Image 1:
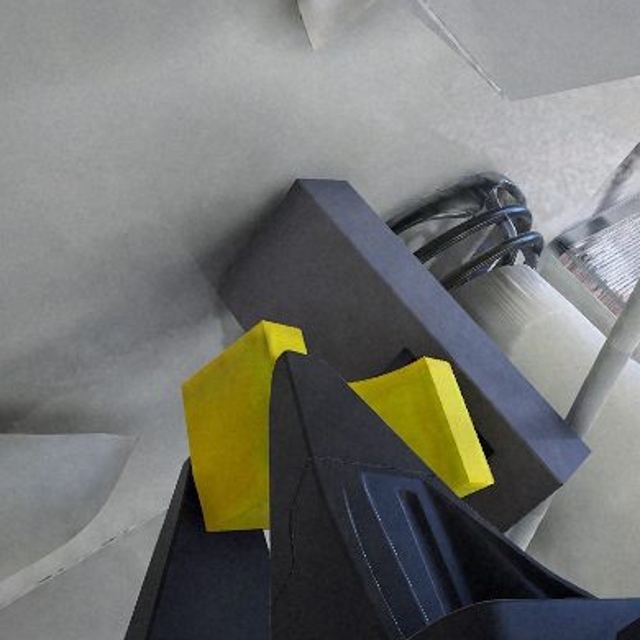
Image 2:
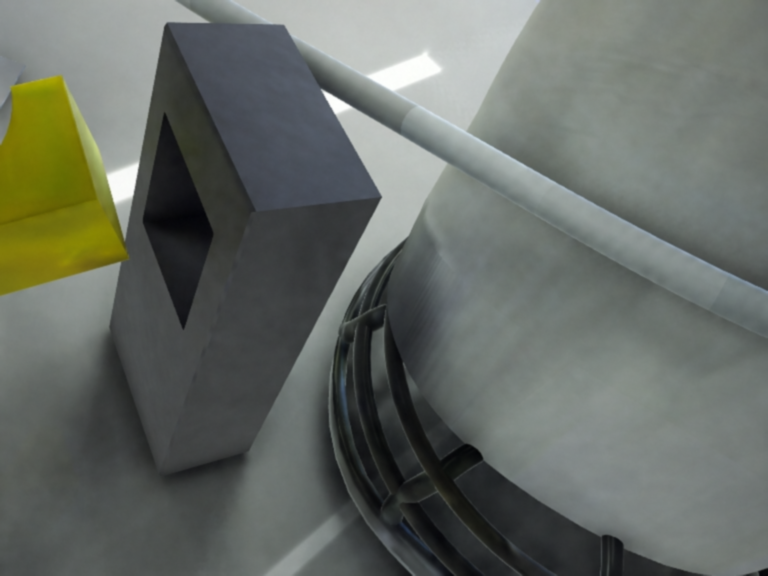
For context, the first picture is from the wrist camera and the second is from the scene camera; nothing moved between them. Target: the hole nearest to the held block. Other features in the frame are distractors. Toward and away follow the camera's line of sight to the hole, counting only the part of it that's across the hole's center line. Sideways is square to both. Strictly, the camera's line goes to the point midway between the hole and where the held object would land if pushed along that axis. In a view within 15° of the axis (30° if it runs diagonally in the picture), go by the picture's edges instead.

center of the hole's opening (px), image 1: (411, 432)
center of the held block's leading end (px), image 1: (428, 442)
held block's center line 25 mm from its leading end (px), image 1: (361, 436)
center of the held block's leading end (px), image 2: (99, 172)
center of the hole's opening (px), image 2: (174, 225)
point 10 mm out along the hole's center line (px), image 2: (129, 230)
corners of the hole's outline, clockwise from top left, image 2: (164, 111), (215, 228), (183, 331), (141, 222)
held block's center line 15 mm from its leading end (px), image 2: (27, 191)
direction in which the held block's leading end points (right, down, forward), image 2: [0.94, -0.29, 0.20]
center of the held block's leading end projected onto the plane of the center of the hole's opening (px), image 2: (163, 167)
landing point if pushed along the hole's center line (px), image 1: (452, 427)
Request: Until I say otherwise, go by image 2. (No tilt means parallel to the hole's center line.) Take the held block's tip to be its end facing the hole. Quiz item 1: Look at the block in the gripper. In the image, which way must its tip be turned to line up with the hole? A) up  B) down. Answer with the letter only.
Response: B
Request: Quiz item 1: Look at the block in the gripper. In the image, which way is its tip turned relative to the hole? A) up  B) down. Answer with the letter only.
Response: A
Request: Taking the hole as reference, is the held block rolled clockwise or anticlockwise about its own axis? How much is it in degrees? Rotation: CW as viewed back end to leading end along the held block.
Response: 11 deg clockwise
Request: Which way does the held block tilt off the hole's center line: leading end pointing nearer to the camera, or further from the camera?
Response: nearer
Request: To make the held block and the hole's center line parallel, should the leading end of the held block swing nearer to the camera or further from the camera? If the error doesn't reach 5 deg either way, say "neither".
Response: further
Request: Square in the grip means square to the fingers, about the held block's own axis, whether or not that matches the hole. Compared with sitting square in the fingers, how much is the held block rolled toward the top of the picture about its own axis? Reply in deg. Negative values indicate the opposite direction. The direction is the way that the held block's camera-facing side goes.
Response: -10
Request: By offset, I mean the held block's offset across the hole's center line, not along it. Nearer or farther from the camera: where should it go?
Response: nearer
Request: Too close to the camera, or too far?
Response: Too far.
